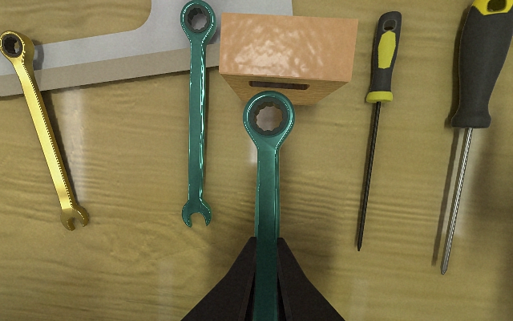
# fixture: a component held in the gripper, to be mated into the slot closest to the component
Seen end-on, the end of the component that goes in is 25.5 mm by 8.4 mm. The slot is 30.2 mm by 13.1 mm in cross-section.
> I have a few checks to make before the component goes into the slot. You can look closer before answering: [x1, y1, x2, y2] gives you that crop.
[160, 50, 400, 290]
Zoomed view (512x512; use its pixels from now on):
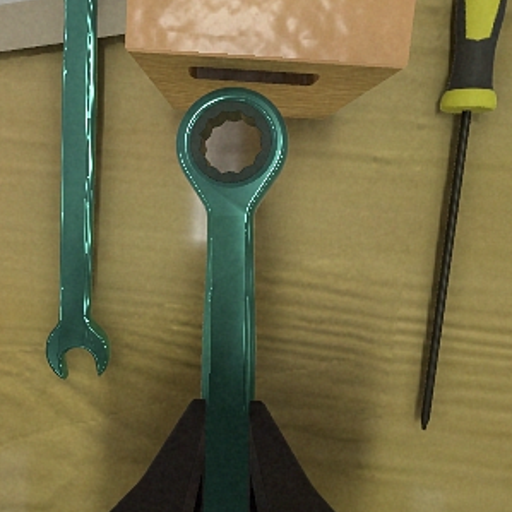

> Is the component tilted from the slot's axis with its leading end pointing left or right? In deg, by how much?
left, 4°

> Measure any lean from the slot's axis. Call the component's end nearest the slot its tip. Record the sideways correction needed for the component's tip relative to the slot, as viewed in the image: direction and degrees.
Right, 4°

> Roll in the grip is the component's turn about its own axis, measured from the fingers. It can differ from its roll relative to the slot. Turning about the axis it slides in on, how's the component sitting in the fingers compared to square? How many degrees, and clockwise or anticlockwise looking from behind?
6 degrees anticlockwise

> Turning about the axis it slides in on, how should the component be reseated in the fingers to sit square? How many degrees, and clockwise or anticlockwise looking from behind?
6 degrees clockwise

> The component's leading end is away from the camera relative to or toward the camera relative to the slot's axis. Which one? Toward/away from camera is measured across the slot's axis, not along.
toward

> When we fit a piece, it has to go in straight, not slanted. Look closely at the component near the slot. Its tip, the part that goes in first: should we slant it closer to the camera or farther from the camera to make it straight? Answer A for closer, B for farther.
A

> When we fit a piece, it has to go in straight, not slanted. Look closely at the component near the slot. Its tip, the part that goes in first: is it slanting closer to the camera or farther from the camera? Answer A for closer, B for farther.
B

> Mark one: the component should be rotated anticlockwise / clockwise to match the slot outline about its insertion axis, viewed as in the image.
clockwise

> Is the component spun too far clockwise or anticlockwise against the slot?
anticlockwise

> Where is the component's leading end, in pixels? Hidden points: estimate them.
(233, 90)

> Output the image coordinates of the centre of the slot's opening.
(252, 76)

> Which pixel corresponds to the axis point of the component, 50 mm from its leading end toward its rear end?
(229, 308)

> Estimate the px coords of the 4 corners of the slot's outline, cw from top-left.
(186, 65), (322, 74), (312, 86), (190, 78)

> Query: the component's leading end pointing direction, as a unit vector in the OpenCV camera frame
[0.02, -1.00, 0.02]

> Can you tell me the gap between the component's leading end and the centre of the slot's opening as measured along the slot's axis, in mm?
4.1 mm

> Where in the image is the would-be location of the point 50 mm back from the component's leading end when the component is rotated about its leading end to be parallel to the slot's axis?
(216, 302)

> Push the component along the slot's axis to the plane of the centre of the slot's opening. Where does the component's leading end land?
(234, 72)

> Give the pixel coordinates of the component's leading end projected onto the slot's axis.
(251, 94)
